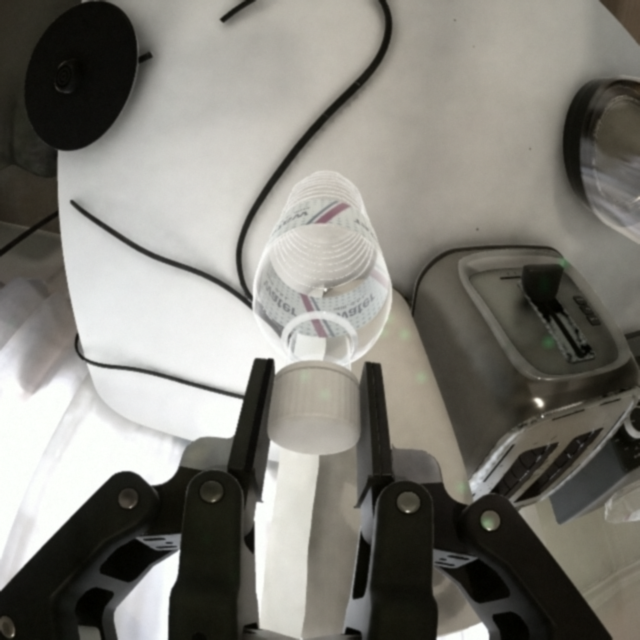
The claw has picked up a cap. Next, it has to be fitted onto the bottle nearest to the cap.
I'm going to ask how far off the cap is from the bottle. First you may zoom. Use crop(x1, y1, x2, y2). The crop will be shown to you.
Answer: crop(240, 340, 390, 490)
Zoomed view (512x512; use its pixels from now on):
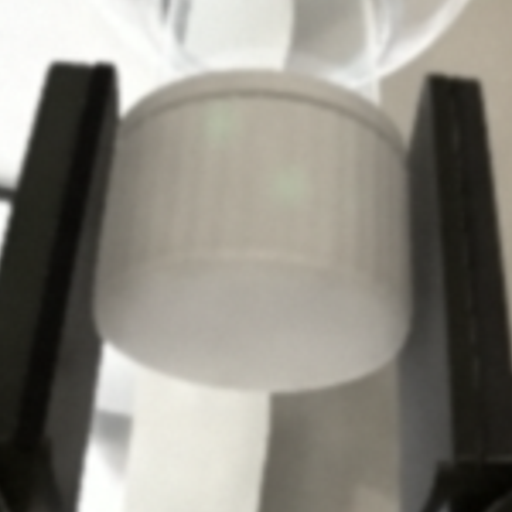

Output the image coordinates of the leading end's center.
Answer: (258, 162)

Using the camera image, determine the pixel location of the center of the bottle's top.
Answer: (264, 130)

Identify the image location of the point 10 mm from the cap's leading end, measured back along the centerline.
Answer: (254, 255)

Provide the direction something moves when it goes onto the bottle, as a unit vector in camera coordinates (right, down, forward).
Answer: [0.03, -0.61, 0.79]

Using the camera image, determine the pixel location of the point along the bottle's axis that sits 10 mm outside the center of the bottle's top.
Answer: (260, 212)

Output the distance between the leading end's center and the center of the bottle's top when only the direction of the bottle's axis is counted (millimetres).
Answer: 5

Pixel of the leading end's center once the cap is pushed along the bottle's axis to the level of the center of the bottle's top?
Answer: (260, 125)

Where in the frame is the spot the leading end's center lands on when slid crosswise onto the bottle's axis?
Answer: (262, 166)

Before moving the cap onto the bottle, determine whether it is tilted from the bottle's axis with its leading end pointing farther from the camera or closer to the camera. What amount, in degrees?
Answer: 5° closer

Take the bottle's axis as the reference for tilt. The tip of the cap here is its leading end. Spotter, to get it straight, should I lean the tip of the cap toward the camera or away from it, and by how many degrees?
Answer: Away from the camera, 5°
